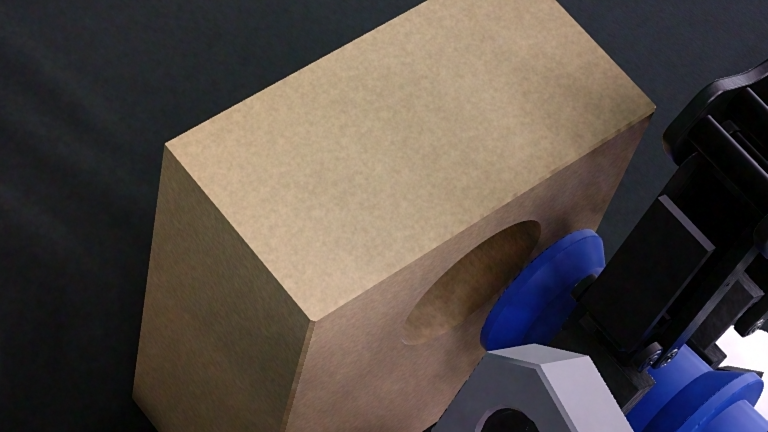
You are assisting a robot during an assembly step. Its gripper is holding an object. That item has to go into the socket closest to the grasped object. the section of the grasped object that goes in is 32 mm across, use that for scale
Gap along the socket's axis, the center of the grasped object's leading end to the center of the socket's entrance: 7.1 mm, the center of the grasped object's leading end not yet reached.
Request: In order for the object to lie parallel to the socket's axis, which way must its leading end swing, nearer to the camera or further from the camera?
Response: nearer

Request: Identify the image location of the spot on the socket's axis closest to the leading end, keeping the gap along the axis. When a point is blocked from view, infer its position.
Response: [494, 309]

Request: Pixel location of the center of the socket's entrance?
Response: [471, 283]

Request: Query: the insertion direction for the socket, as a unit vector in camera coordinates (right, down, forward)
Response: [-0.62, -0.71, 0.33]

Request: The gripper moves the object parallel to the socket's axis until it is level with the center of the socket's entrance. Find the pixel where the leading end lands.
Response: [514, 263]

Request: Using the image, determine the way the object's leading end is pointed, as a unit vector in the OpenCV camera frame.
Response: [-0.67, -0.65, 0.37]

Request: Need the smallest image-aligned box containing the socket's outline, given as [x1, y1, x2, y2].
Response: [401, 220, 541, 344]

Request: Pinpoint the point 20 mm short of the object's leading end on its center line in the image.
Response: [608, 356]

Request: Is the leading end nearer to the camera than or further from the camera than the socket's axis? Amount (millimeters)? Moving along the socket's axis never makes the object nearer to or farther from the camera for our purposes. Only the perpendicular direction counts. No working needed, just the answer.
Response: 9.5 mm further

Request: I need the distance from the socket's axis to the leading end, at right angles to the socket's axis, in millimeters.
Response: 13.1
